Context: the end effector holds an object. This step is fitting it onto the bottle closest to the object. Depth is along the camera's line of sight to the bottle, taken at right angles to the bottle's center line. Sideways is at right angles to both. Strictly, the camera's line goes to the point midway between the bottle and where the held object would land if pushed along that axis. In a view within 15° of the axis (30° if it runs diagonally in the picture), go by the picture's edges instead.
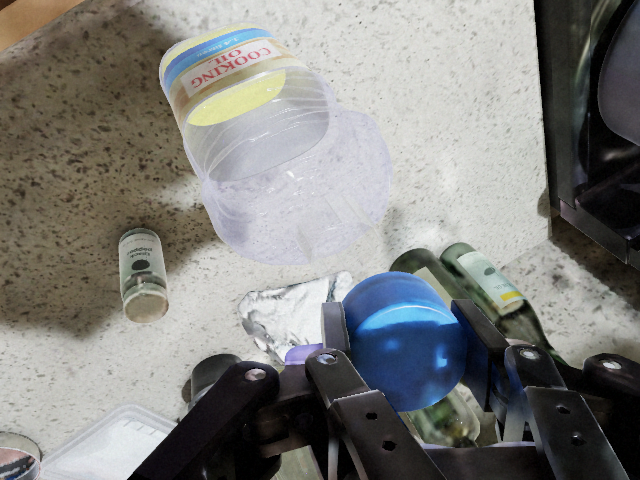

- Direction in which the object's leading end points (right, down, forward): [-0.07, -0.33, 0.94]
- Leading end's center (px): (389, 320)
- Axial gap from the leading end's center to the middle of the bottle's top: 48 mm

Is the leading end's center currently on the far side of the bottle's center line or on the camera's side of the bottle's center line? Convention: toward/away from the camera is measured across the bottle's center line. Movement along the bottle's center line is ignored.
Camera's side

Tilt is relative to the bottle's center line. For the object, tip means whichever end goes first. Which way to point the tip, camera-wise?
Toward the camera.

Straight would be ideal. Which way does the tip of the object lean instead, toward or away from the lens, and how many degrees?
Away from the lens, 25°

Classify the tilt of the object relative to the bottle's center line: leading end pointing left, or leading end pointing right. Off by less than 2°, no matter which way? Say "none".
Right

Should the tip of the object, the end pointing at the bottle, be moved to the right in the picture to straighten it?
No
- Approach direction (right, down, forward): [-0.35, -0.59, 0.73]
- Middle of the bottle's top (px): (346, 251)
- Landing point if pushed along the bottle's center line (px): (340, 245)
